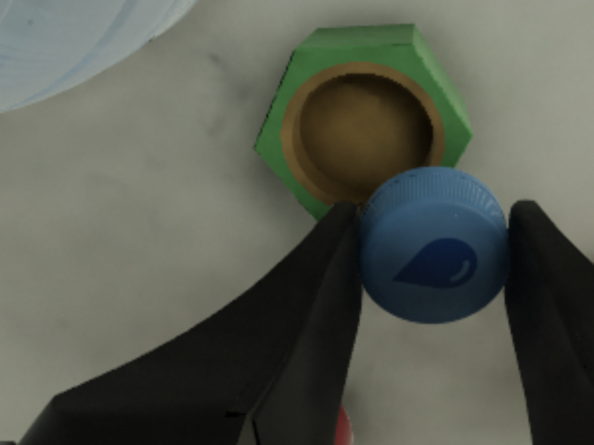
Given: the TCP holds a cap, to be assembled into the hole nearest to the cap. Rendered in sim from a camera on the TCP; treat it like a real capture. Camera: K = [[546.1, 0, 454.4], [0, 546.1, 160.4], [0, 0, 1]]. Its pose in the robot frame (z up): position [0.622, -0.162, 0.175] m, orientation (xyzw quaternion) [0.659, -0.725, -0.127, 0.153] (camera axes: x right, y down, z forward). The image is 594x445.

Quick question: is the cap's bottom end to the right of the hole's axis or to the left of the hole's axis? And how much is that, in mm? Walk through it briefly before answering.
Leading end at (433, 230), hole at (363, 142)
Gap along the axis ≈ 13.8 mm
Pushed straight in, it lands at (432, 201)
Its miss has a component of 73.7 px right
Scale that way ≈ 4.27 px/mm
Offset = 73.7 / 4.27 = 17.3 mm
Answer: right, 17.3 mm
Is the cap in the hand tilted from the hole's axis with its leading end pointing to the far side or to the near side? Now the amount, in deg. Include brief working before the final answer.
If it were straight, the cap would be seen about 30° from end-on
It's seen about 33° from end-on
Its back end leans 33 - 30 = 3° to the far side, so its leading end points to the near side
Answer: near side, 3 degrees
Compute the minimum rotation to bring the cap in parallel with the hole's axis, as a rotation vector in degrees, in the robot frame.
[0, 3, 0]
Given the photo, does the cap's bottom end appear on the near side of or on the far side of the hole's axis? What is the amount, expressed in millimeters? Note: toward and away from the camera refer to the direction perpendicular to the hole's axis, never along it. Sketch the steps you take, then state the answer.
Leading end at (433, 230), hole at (363, 142)
Gap along the axis ≈ 13.8 mm
Pushed straight in, it lands at (432, 201)
Its miss has a component of 52.8 px to the far side
Scale that way ≈ 3.88 px/mm
Offset = 52.8 / 3.88 = 13.6 mm
Answer: far side, 13.6 mm
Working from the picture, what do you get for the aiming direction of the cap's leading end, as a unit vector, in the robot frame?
[0.05, 0.01, -1.00]
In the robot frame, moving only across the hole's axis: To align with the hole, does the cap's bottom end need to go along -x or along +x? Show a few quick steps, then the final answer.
Move right ≈ -17.3 mm, along [-0.21, -0.98, 0.00]
Move to the far side ≈ -13.6 mm, along [-0.98, 0.21, 0.00]
x: -17.3 × -0.21 + -13.6 × -0.98 = 17.0 mm
Answer: +x
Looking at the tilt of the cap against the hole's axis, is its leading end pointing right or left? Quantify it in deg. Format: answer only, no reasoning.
left, 1 degree
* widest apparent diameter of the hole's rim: 143 px
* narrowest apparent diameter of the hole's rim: 130 px
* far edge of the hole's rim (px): (359, 204)
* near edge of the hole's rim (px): (368, 73)
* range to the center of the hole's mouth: 12.7 cm
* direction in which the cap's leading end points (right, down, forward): [-0.06, -0.43, 0.90]
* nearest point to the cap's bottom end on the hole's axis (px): (357, 166)
